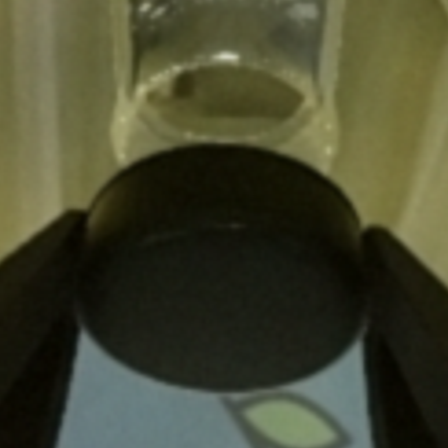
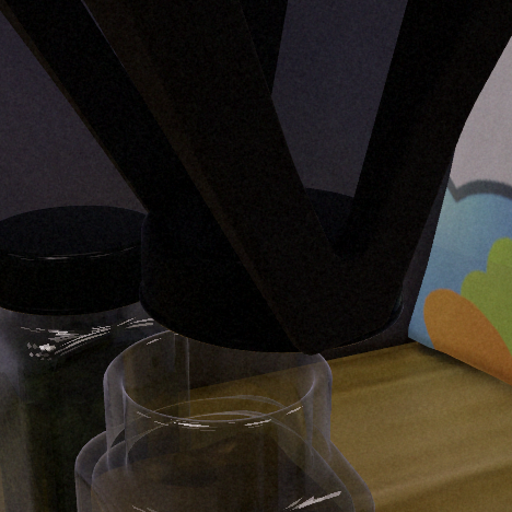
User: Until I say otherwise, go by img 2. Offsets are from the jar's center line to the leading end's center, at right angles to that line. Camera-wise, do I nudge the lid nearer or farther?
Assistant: nearer
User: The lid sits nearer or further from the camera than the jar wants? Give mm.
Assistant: Further, 4.6 mm.
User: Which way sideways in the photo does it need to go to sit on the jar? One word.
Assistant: left
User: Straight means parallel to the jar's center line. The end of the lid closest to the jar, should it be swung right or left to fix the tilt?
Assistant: It should be swung right.
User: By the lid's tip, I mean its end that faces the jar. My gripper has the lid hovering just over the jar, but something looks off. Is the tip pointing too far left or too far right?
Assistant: Too far left.
